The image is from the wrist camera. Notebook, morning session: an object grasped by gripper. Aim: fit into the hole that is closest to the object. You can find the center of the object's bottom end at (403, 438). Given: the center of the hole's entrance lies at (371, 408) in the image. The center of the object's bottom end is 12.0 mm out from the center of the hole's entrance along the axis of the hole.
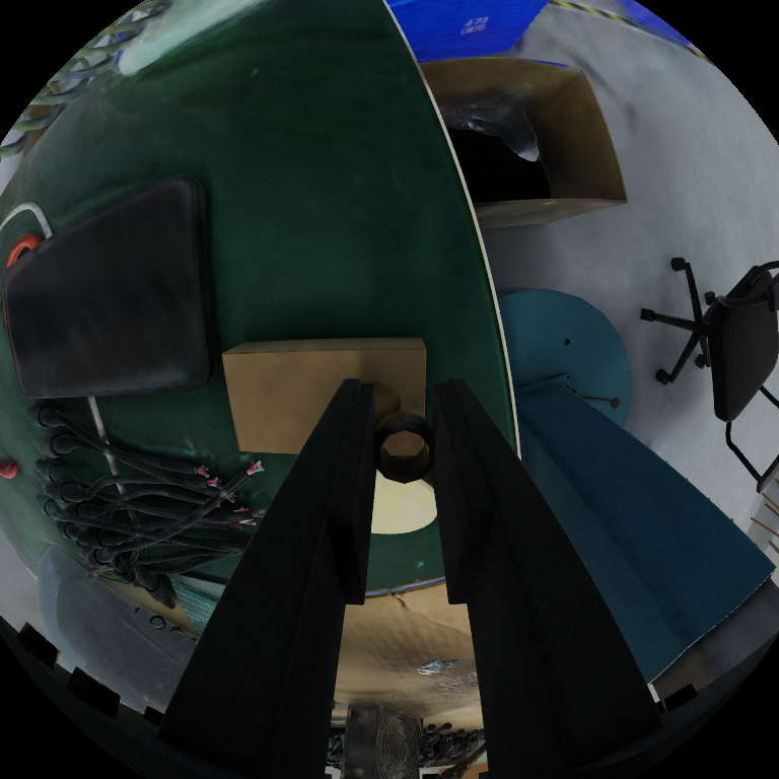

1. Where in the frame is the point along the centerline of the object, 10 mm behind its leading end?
(404, 453)
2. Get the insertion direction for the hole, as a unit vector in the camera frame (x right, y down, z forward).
[0.01, -0.33, 0.94]
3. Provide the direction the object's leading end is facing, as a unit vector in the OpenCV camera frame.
[0.03, -0.17, 0.98]
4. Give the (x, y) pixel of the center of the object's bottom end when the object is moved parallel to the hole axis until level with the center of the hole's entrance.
(402, 419)
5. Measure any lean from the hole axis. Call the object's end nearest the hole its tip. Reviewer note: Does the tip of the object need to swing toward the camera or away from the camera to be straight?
The tip needs to swing 9° toward the camera.
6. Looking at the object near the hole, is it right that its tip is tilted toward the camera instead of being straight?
No
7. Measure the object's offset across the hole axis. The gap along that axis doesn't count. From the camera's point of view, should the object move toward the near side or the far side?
Toward the near side.
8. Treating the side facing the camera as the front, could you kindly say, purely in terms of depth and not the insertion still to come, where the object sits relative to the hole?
Behind it
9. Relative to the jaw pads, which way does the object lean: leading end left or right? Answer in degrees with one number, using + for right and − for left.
0
